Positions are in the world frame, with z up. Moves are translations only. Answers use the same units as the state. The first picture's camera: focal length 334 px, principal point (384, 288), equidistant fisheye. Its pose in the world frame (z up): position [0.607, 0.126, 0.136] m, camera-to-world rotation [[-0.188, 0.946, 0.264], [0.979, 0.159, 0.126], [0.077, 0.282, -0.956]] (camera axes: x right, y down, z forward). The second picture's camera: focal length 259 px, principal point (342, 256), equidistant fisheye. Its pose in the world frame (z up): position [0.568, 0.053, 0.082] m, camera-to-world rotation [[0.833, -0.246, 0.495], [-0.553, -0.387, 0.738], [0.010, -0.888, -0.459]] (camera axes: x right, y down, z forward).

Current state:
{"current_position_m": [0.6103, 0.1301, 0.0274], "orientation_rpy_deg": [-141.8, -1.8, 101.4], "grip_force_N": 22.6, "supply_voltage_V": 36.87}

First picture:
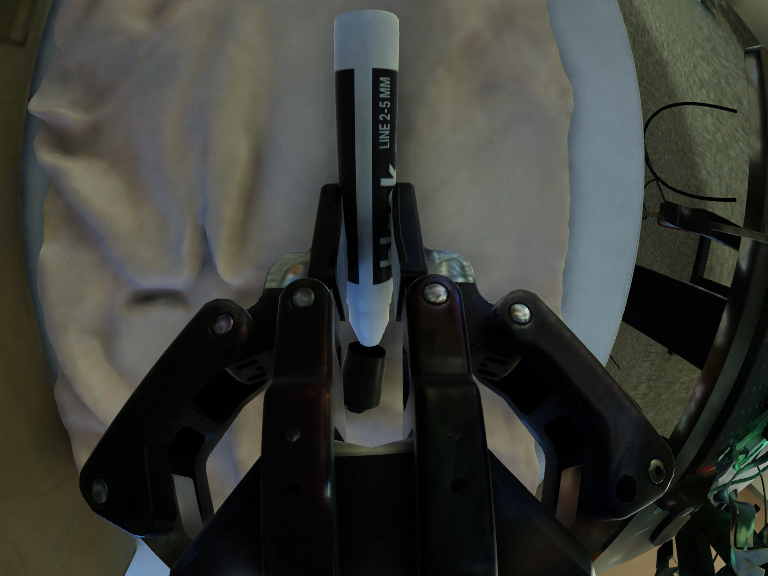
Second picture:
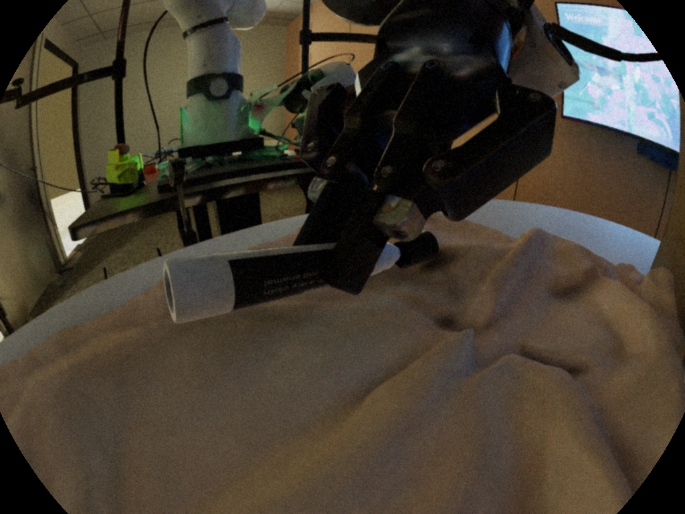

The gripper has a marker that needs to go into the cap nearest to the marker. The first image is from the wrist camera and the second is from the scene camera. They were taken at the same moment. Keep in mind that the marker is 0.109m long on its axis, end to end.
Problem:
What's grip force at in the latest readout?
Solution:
22.6 N
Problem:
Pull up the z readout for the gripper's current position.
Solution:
0.0274 m
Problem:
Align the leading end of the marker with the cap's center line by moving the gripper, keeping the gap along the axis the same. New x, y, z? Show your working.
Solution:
Now at [0.6103, 0.1301, 0.0274]
Move by [0.0000, 0.0001, -0.0027]
x: 0.6103 + 0.0000 = 0.6103
y: 0.1301 + 0.0001 = 0.1302
z: 0.0274 - 0.0027 = 0.0247
Answer: [0.6103, 0.1302, 0.0247]
